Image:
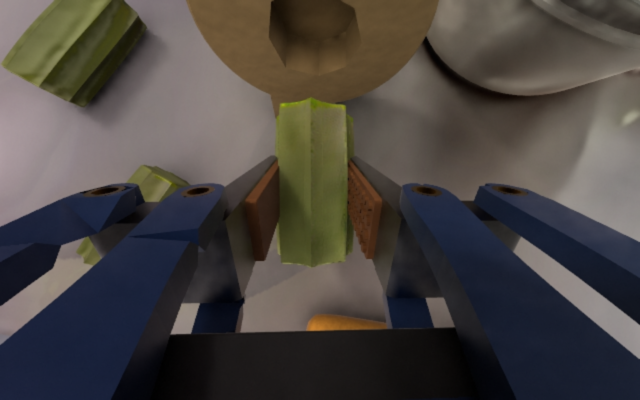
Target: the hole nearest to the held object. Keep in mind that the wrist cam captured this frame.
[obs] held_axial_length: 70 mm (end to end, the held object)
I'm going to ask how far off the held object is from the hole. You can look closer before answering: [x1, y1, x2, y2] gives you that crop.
[140, 0, 510, 370]
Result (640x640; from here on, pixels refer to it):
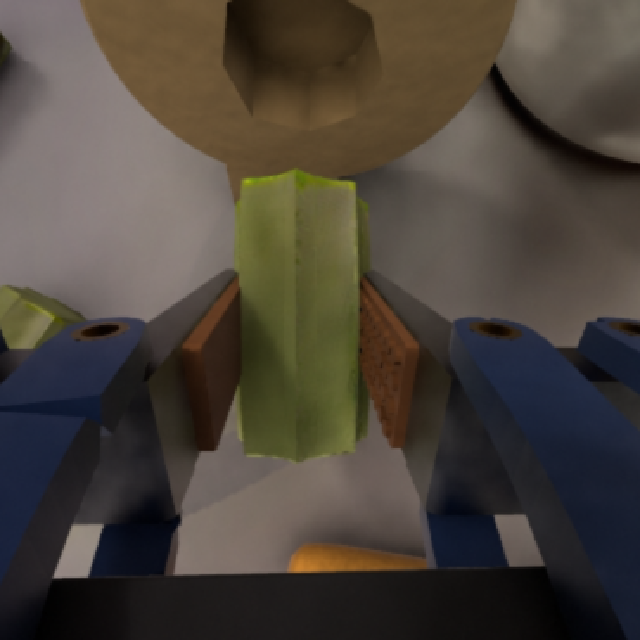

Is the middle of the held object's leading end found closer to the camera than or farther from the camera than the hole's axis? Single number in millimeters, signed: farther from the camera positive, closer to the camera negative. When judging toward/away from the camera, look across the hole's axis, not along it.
11.7

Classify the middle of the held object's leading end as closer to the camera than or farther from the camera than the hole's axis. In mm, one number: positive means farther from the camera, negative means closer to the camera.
11.7

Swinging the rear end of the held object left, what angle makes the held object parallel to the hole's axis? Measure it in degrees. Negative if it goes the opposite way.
1

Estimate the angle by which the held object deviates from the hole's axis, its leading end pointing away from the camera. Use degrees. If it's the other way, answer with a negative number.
-6

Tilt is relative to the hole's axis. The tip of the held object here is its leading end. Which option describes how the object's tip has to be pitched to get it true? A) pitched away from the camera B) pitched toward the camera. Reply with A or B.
A

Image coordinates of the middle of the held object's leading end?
(299, 200)

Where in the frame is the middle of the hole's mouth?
(300, 71)

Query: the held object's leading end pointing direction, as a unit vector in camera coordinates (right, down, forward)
[0.00, -1.00, -0.02]

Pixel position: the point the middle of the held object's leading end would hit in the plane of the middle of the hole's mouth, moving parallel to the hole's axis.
(301, 107)
